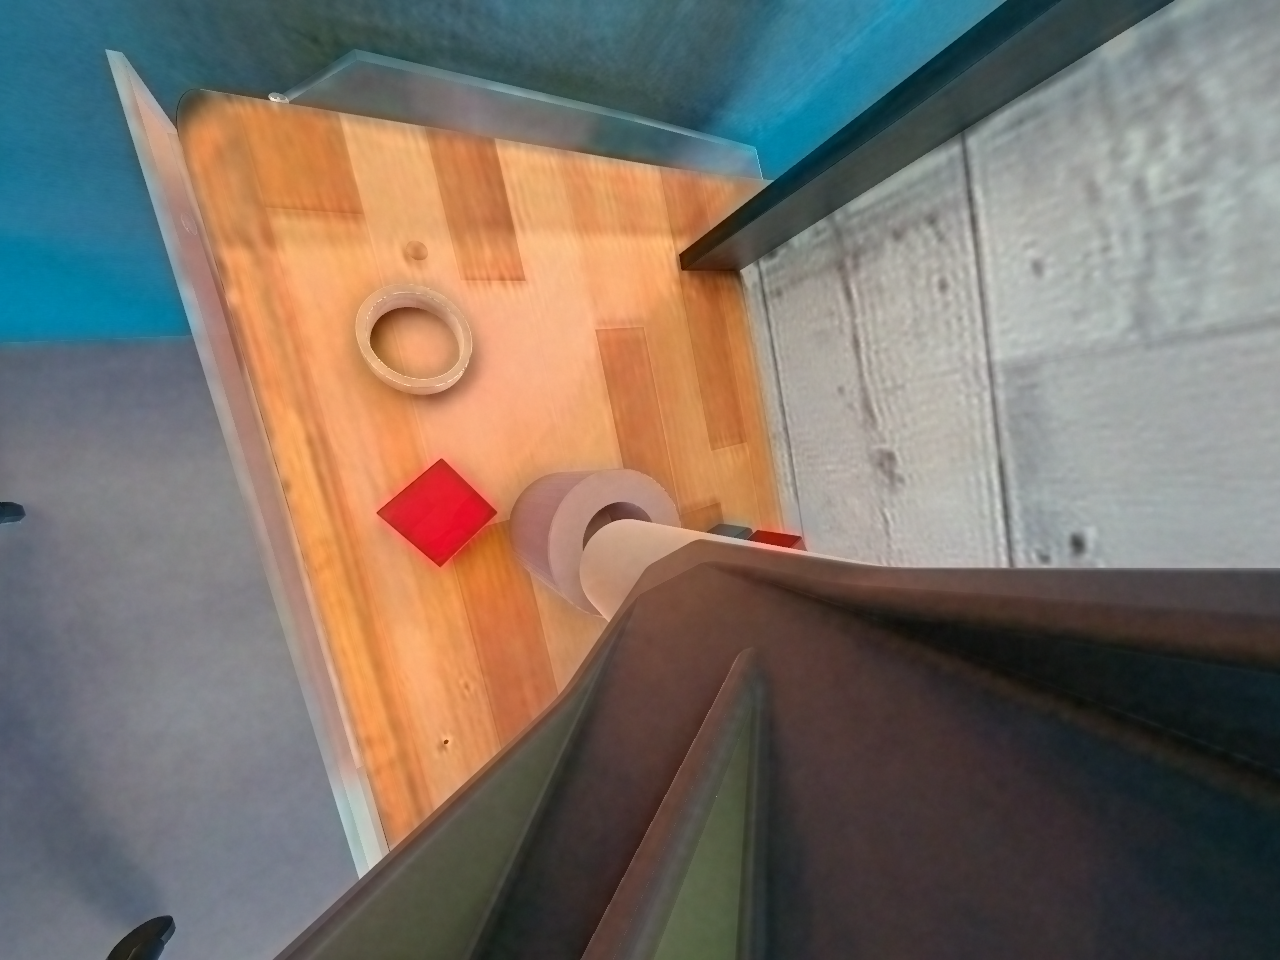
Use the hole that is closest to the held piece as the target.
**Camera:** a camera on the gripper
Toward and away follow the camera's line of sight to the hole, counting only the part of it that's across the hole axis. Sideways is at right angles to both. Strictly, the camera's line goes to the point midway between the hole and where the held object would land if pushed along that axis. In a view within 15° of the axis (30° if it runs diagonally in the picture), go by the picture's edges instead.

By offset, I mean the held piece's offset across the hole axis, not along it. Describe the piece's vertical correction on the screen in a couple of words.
Move it up
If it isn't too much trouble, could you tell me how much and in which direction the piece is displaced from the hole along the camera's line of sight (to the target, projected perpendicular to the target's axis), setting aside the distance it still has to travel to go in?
7.6 mm toward the camera
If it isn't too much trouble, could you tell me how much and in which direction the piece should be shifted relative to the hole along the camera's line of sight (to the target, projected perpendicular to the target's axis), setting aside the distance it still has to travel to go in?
7.6 mm away from the camera
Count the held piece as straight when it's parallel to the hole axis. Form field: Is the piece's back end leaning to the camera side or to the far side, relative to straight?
The back end leans 9° to the camera side.
